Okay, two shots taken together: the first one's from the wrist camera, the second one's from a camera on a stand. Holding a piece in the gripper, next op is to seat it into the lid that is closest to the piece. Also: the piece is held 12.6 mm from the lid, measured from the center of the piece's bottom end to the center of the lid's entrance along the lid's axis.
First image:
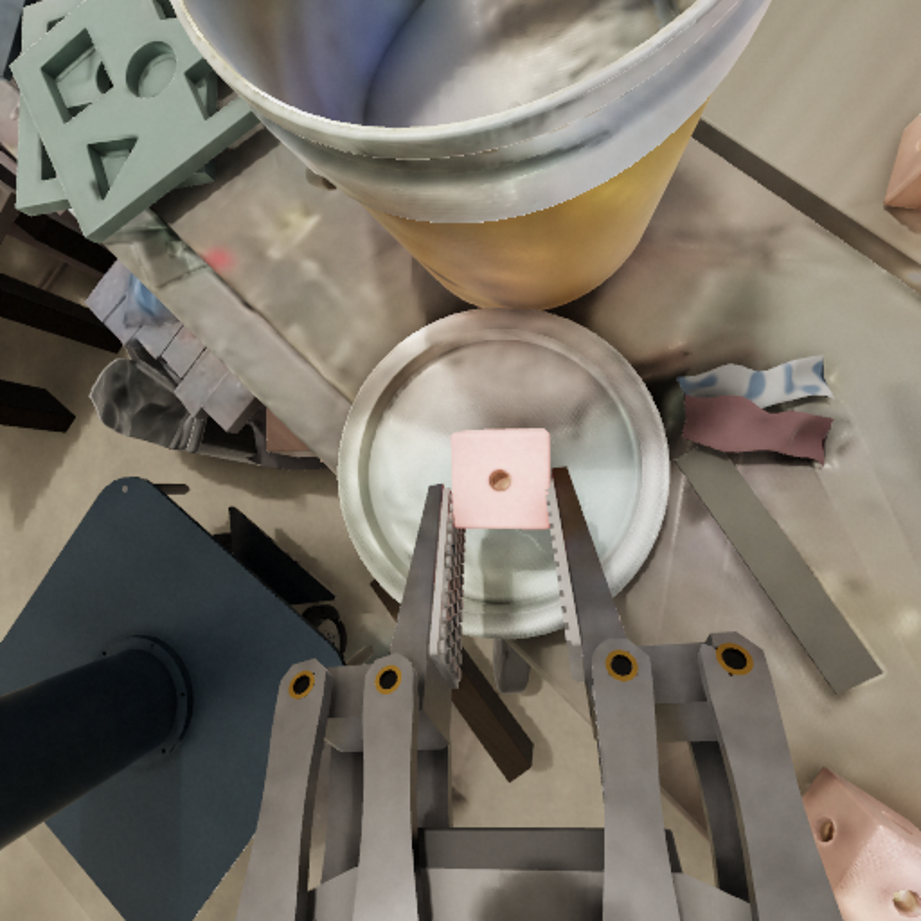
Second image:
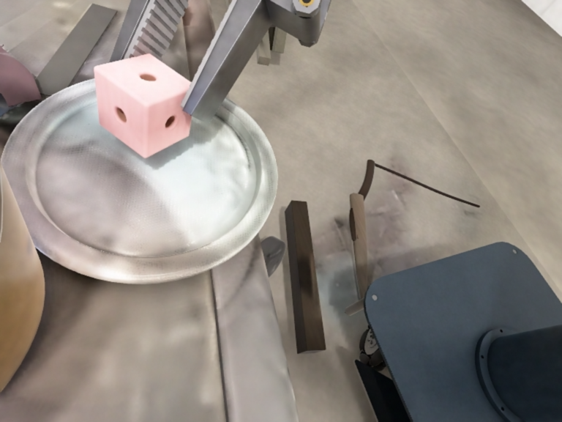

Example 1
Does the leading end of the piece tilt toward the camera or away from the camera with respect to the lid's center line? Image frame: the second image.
toward
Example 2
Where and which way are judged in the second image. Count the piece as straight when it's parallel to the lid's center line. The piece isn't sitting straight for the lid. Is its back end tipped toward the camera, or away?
Away
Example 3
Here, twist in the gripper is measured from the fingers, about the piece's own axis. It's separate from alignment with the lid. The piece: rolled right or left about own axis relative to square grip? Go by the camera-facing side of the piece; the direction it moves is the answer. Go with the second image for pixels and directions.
left
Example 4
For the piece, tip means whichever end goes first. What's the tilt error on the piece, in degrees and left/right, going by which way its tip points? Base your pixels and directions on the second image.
6.4° left
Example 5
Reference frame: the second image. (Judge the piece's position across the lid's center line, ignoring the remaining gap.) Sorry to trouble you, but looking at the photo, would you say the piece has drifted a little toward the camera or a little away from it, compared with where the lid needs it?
away
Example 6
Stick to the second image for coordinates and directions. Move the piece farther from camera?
No
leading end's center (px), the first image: [505, 469]
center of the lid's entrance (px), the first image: [491, 468]
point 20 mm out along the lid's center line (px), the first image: [484, 465]
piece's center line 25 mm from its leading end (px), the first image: [500, 479]
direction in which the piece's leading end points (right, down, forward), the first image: [0.16, -0.10, 0.98]
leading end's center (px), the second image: [146, 130]
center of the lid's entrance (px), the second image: [156, 156]
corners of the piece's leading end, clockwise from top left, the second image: [98, 124], [147, 106], [189, 136], [144, 160]
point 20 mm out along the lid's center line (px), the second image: [154, 129]
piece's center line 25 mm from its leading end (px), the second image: [147, 85]
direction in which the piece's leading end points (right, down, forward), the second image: [-0.33, 0.62, 0.71]
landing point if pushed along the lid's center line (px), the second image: [148, 147]
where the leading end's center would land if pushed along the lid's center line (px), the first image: [508, 471]
